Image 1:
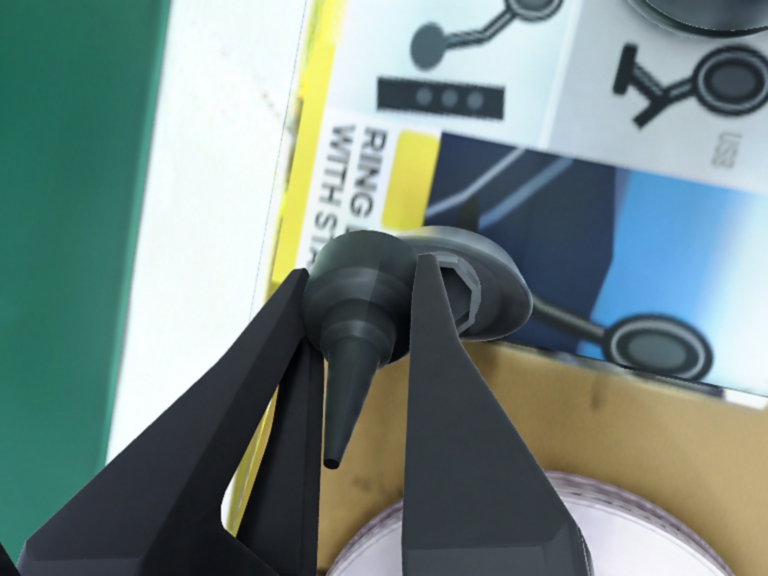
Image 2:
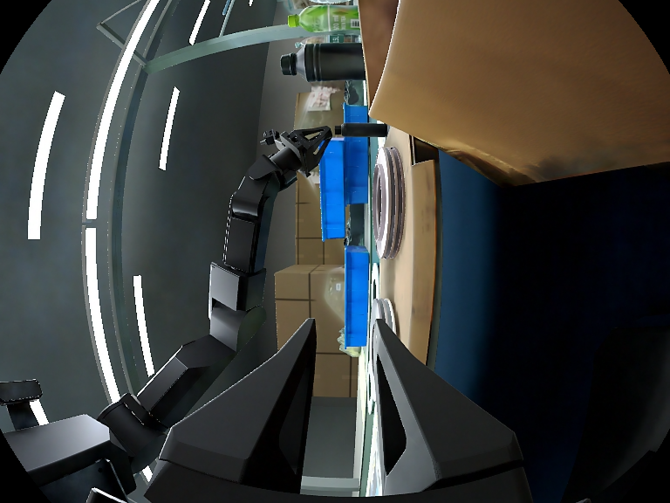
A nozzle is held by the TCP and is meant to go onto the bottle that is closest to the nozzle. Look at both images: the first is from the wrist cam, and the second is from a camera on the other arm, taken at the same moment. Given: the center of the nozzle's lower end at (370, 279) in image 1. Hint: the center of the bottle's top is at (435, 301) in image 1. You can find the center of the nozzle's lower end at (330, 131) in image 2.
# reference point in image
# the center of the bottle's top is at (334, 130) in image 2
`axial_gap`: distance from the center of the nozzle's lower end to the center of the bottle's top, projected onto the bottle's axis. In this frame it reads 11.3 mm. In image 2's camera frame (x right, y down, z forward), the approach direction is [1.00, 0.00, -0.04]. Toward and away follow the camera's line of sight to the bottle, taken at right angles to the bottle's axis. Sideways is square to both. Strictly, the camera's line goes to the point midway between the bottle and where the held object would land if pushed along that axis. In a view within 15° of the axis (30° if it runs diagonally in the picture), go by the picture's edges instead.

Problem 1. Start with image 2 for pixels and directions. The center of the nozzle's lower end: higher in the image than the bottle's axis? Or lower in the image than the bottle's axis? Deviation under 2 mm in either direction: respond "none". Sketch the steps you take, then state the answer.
Leading end at (330, 131), bottle at (334, 130)
Gap along the axis ≈ 11.3 mm
Pushed straight on, it lands at (335, 131)
Its miss has a component of 1.4 px toward the bottom of the picture
Scale that way ≈ 0.44 px/mm
Offset = 1.4 / 0.44 = 3.2 mm
Answer: Lower

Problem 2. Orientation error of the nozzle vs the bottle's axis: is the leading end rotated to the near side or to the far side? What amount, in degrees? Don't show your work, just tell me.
Far side, 19°

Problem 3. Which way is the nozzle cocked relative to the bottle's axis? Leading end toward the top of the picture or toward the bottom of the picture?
Up

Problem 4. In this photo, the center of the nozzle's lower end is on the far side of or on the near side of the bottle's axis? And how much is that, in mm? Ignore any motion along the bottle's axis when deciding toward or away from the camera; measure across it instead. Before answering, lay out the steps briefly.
Leading end at (330, 131), bottle at (334, 130)
Gap along the axis ≈ 11.3 mm
Pushed straight on, it lands at (335, 131)
Its miss has a component of 0.3 px to the far side
Scale that way ≈ 0.02 px/mm
Offset = 0.3 / 0.02 = 15.0 mm
Answer: Far side, 15.0 mm
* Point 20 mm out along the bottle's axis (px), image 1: (428, 315)
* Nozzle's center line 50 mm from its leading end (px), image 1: (333, 454)
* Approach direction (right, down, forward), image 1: [0.15, -0.13, 0.98]
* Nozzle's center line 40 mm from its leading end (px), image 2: (313, 138)
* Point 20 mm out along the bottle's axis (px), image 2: (325, 130)
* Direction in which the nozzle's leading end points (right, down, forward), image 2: [0.89, -0.44, 0.08]
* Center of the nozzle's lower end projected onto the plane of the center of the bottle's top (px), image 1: (378, 274)

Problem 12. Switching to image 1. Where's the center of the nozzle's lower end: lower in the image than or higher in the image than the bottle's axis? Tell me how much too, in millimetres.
Higher, 6.3 mm

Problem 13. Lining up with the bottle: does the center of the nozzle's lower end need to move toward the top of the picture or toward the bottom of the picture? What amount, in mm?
Down, 6.3 mm
